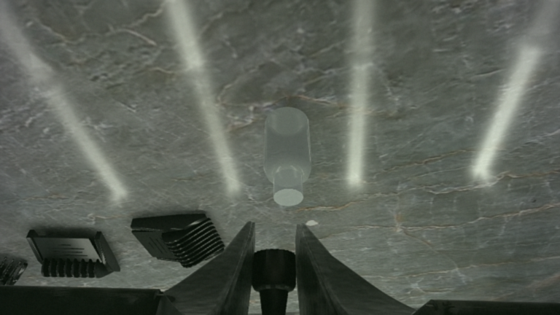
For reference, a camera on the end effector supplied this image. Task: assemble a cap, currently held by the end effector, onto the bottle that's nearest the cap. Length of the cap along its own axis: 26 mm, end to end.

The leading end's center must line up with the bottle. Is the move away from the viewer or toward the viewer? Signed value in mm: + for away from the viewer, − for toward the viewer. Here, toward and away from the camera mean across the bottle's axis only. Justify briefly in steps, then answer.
Leading end at (274, 254), bottle at (288, 197)
Gap along the axis ≈ 23.4 mm
Pushed straight on, it lands at (274, 201)
Its miss has a component of 3.4 px away from the viewer
Scale that way ≈ 1.48 px/mm
Offset = 3.4 / 1.48 = 2.3 mm
So: -2.3
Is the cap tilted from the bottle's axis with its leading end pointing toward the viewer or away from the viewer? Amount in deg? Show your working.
If it were straight, the cap would be seen about 62° from end-on
It's seen about 74° from end-on
Its back end leans 74 - 62 = 12° away from the viewer, so its leading end points toward the viewer
So: toward, 12°
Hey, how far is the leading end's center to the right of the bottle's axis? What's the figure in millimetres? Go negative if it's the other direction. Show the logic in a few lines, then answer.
Leading end at (274, 254), bottle at (288, 197)
Gap along the axis ≈ 23.4 mm
Pushed straight on, it lands at (274, 201)
Its miss has a component of 13.7 px to the left
Scale that way ≈ 2.54 px/mm
Offset = 13.7 / 2.54 = 5.4 mm
So: -5.4
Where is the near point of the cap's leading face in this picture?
(273, 248)
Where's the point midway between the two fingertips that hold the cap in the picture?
(274, 217)
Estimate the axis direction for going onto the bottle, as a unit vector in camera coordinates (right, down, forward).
[0.00, -0.75, 0.66]
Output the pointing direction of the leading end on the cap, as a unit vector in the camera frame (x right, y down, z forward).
[0.00, -0.86, 0.50]
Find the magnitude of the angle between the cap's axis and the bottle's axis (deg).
11°
